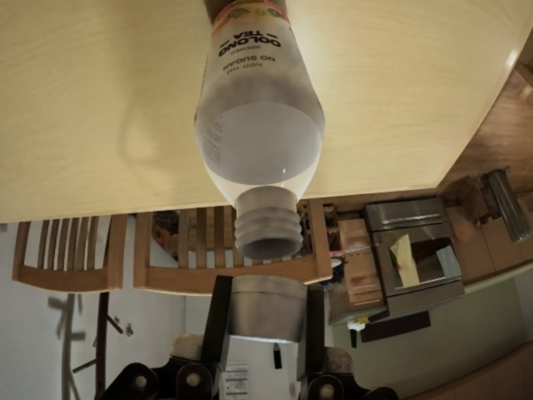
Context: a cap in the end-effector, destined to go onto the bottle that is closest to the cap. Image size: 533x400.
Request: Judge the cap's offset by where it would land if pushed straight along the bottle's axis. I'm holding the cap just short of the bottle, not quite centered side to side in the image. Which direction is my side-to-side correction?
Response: Rightward.
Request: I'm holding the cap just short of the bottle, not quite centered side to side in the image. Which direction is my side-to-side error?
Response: Leftward.
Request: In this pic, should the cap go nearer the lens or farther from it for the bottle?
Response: Nearer
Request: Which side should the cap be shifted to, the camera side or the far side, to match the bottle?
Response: The camera side, 14.2 mm.
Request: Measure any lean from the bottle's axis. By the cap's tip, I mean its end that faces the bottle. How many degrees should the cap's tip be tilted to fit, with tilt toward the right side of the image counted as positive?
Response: -10°
